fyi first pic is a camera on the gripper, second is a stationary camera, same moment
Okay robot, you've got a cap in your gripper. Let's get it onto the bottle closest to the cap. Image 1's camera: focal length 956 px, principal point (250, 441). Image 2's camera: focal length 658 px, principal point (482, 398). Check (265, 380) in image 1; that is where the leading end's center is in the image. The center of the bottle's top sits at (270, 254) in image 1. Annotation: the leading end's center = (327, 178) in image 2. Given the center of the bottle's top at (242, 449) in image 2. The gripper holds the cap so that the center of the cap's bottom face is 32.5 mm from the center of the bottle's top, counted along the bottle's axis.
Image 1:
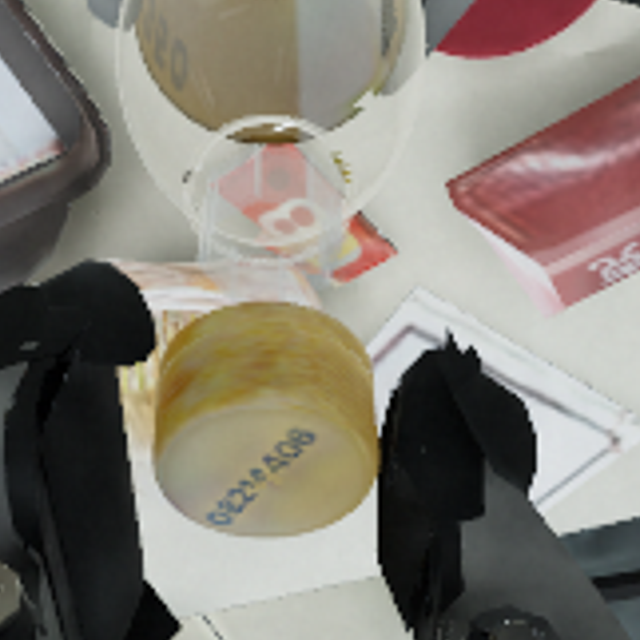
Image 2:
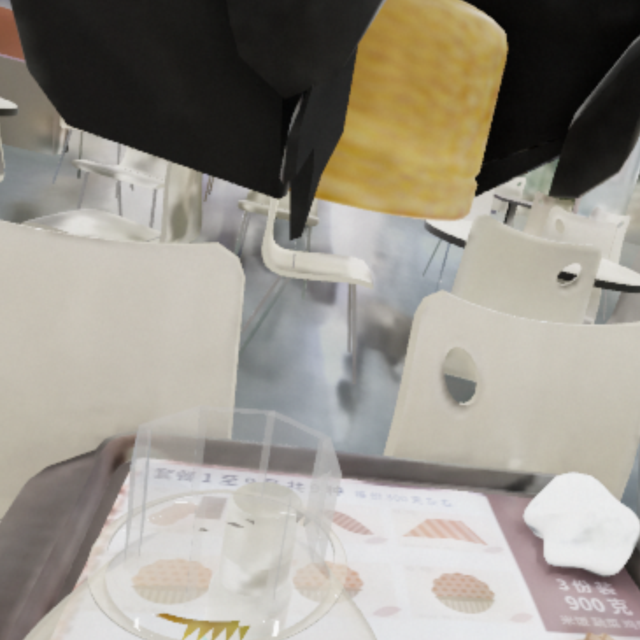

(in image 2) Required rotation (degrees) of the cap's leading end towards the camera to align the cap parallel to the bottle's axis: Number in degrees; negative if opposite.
+1
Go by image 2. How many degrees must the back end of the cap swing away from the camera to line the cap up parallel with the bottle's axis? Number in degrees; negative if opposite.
+1
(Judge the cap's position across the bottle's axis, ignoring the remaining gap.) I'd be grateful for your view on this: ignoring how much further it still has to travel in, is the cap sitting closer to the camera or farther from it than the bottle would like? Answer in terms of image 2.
closer
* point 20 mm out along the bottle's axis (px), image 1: (268, 340)
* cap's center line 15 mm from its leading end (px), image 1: (265, 465)
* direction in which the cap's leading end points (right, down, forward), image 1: [0.01, -0.76, 0.65]
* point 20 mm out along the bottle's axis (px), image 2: (267, 285)
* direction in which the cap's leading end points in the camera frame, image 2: [-0.26, 0.89, 0.37]
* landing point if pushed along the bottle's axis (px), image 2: (278, 460)
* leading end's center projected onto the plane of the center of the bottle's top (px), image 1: (268, 231)
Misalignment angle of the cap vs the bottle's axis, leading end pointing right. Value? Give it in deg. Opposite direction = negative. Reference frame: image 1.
-1
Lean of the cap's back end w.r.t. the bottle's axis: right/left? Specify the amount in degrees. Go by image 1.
right, 1°
